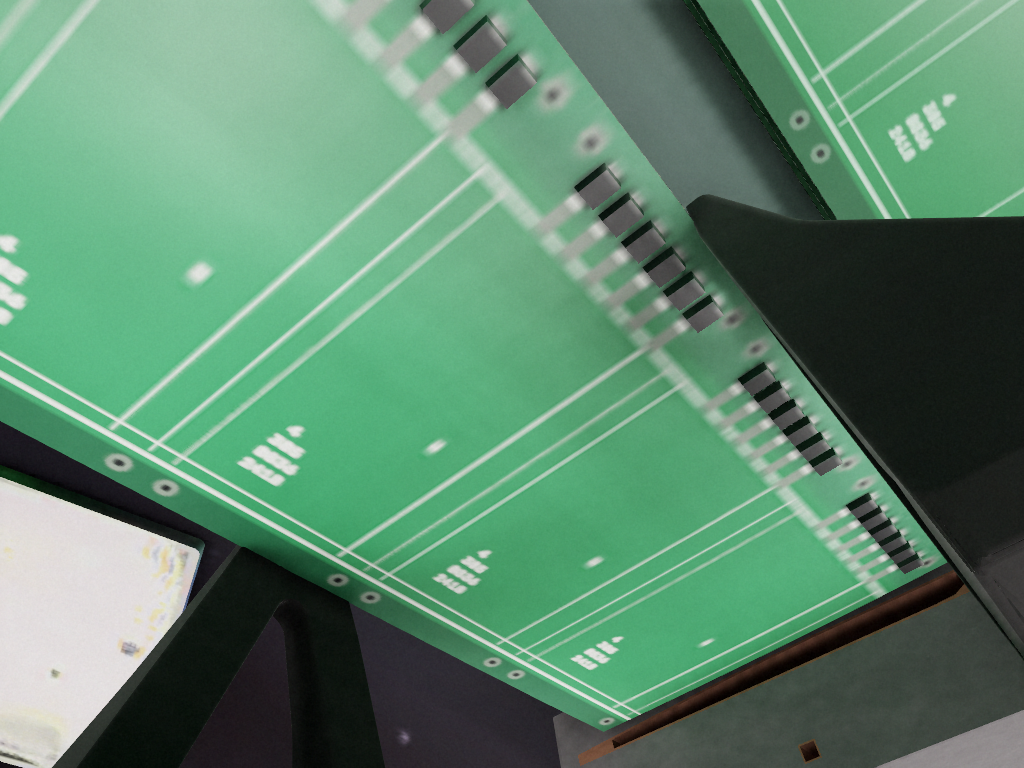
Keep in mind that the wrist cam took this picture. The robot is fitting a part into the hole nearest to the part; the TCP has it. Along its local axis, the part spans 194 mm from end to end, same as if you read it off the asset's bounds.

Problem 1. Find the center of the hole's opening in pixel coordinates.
[775, 665]
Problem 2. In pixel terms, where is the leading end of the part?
[761, 651]
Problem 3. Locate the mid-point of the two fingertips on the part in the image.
[483, 398]
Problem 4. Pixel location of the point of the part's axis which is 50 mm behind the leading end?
[628, 548]
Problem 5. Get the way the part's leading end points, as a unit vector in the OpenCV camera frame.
[0.63, 0.54, 0.56]
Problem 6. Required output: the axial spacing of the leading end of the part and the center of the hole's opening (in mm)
2 mm
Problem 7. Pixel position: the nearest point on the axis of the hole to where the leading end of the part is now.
[770, 662]
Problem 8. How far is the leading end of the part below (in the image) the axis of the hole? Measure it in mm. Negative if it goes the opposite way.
-3
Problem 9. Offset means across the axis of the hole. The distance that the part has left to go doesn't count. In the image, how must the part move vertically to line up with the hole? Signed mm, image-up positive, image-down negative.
-3 mm
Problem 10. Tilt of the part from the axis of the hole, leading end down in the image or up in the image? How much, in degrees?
Down, 0.7°
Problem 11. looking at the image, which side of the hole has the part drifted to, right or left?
left
